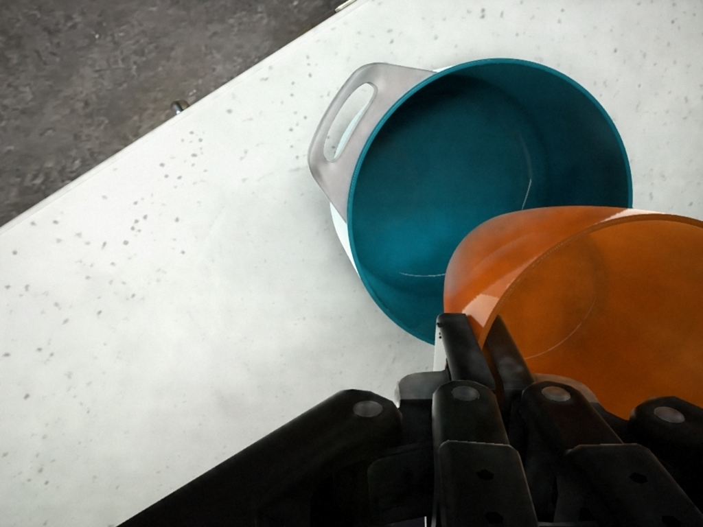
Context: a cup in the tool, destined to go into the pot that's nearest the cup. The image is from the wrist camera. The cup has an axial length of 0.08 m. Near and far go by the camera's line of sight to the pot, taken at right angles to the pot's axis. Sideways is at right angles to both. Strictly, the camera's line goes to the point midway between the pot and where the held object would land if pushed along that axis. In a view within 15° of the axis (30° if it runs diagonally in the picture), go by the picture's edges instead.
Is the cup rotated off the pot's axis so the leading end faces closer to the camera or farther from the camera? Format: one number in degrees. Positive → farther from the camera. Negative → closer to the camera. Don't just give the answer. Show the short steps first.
If it were straight, the cup would be seen about 27° from end-on
It's seen about 26° from end-on
Its rear end leans 27 - 26 = 1° closer to the camera, so its leading end points farther from the camera
Final answer: 1
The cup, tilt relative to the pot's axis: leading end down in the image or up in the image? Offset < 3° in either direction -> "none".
none
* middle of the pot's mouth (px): [494, 213]
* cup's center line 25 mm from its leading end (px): [542, 306]
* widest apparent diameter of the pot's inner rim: 292 px
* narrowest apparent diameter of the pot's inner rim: 268 px
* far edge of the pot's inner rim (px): [605, 278]
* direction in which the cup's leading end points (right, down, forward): [-0.13, -0.26, 0.96]
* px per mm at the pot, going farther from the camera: 2.5
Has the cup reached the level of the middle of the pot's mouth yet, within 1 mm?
no
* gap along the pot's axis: 32.4 mm
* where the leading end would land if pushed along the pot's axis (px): [481, 260]
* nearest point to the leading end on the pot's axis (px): [529, 229]
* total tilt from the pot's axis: 3°
